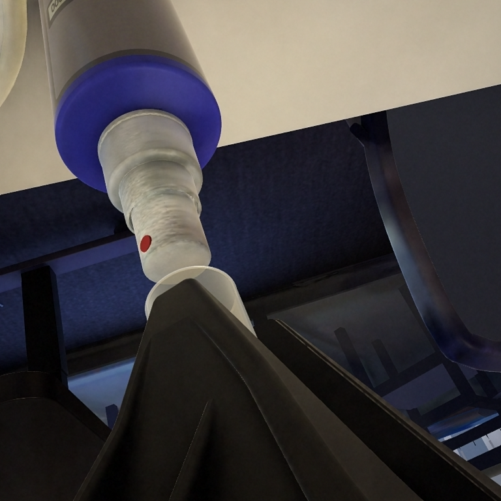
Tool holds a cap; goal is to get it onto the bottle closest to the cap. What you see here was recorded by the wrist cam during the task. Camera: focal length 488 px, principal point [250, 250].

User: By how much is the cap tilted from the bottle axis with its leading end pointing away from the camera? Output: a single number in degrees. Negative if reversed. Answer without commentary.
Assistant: 17

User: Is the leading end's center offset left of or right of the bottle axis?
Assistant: right

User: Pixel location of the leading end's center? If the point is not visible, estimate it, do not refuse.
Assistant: [192, 303]

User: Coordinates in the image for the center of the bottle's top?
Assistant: [178, 265]

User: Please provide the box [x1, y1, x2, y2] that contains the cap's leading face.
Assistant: [145, 265, 237, 337]

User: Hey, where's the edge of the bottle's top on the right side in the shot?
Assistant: [211, 255]

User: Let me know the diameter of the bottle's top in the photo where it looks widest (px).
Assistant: 70 px

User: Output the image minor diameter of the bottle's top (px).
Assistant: 40 px

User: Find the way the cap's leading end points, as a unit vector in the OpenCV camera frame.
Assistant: [-0.29, -0.56, 0.77]

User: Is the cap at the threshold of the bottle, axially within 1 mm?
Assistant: no

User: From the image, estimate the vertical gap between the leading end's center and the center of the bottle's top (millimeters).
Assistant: 11.5 mm

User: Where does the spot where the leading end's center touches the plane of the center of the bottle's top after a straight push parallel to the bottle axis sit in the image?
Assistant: [181, 265]

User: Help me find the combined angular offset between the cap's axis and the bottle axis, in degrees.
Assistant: 17°
